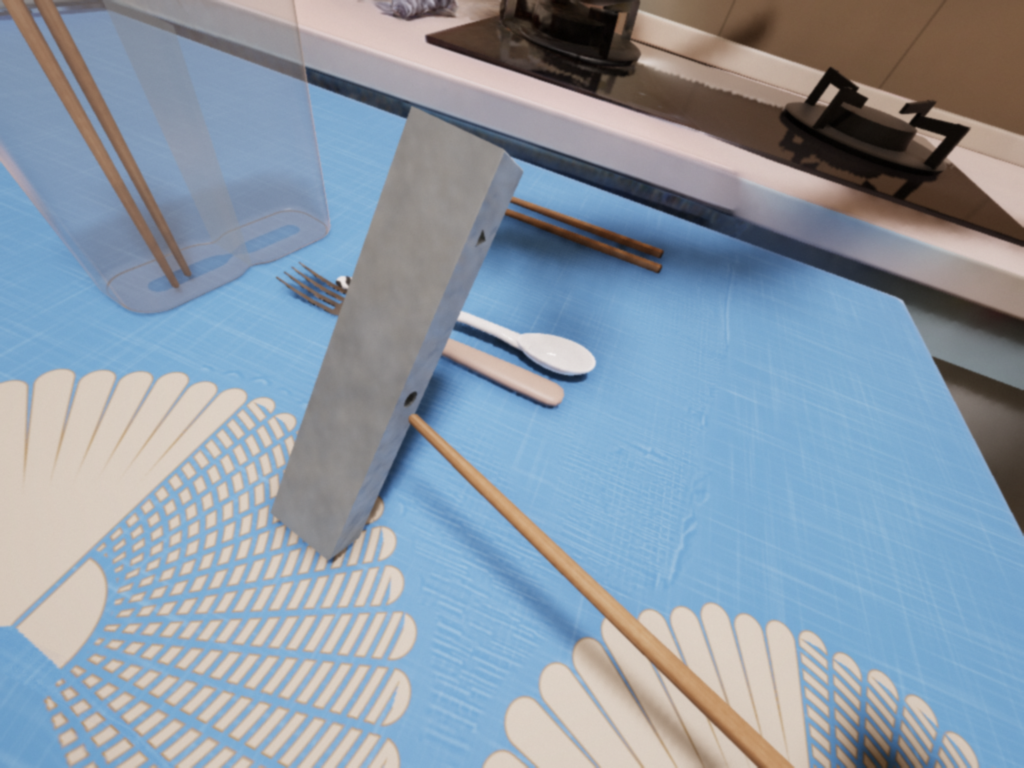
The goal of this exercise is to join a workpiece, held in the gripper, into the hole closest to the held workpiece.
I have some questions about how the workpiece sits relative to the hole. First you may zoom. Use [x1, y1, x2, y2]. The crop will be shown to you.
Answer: [350, 360, 480, 490]
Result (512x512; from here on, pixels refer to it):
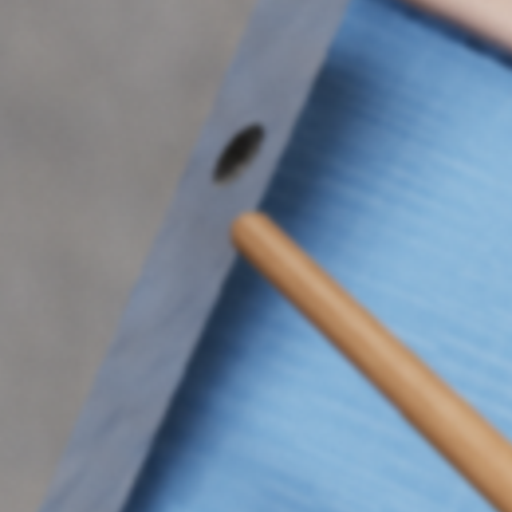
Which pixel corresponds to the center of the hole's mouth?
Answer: [238, 155]
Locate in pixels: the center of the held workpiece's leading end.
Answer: [239, 221]
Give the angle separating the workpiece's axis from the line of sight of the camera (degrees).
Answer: 71.6
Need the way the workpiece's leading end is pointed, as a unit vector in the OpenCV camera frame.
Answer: [-0.74, -0.65, 0.19]
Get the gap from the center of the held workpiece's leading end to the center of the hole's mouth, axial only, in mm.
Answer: 5
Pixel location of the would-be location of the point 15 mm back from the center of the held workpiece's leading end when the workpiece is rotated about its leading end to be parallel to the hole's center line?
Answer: [376, 315]
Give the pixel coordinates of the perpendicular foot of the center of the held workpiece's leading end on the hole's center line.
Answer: [279, 183]
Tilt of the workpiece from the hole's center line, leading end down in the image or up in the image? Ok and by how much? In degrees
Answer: 8.9° up
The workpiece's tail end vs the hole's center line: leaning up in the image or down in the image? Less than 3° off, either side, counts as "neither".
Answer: down
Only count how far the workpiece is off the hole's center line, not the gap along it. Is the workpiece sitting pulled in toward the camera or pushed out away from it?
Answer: Pulled in toward the camera, 2 mm.
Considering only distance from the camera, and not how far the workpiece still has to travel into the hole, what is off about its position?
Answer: It is too close to the camera
